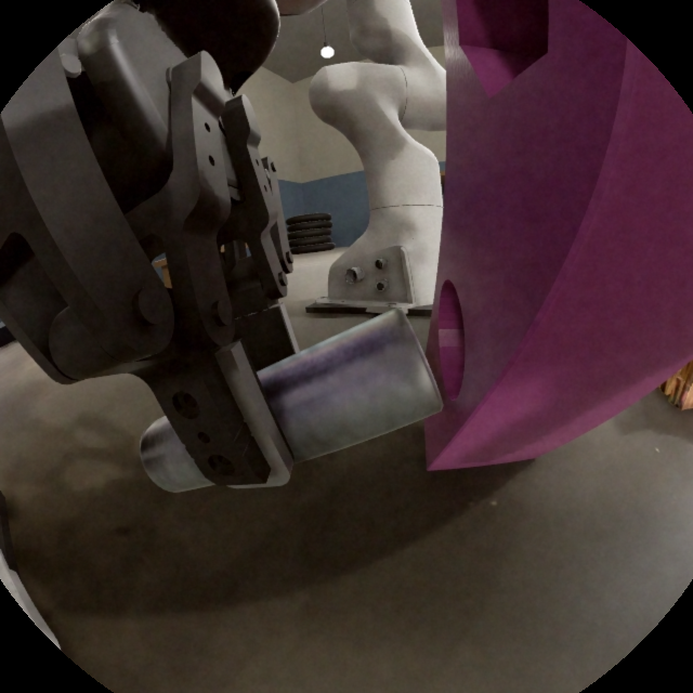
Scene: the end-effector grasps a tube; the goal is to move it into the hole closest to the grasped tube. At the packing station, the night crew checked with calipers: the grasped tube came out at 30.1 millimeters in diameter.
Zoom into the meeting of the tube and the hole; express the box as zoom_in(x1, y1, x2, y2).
zoom_in(230, 190, 590, 550)
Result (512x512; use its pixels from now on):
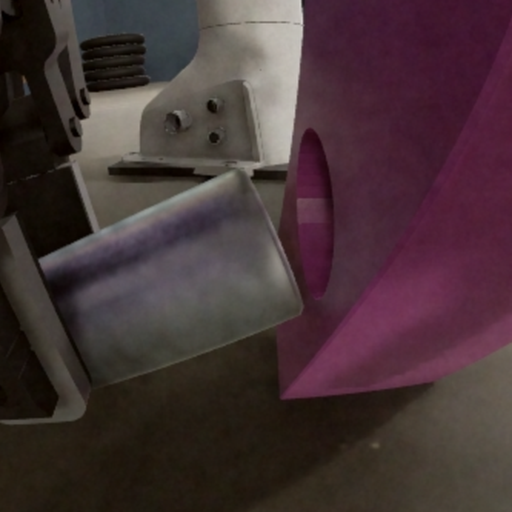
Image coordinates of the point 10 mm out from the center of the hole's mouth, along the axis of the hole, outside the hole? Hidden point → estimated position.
(260, 216)
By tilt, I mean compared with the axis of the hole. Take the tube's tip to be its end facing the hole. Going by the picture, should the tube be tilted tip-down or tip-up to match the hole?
tip-down
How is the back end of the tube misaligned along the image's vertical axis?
Tilted down
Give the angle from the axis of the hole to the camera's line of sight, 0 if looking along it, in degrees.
78
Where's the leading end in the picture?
(274, 238)
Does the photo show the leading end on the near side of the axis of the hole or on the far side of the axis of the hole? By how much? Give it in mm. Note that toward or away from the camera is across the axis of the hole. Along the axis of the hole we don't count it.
0.4 mm to the near side
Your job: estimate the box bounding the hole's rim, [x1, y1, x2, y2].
[296, 128, 334, 300]
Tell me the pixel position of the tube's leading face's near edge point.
(281, 243)
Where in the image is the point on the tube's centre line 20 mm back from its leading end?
(179, 279)
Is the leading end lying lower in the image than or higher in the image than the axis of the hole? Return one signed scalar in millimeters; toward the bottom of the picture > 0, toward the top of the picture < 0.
4.3
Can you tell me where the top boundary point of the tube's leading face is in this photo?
(242, 166)
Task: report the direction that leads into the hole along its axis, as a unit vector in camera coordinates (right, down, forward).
[0.99, -0.05, -0.15]
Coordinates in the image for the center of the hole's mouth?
(312, 213)
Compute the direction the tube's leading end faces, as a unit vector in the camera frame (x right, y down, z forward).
[0.90, -0.40, -0.18]
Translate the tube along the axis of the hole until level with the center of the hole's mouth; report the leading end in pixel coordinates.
(313, 236)
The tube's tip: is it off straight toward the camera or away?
Toward, by 3°.
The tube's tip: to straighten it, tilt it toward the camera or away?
Away, by 3°.
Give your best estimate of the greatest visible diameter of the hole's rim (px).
172
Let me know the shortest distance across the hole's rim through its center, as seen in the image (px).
36
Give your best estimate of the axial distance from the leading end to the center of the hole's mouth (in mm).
7.6
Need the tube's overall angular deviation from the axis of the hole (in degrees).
21
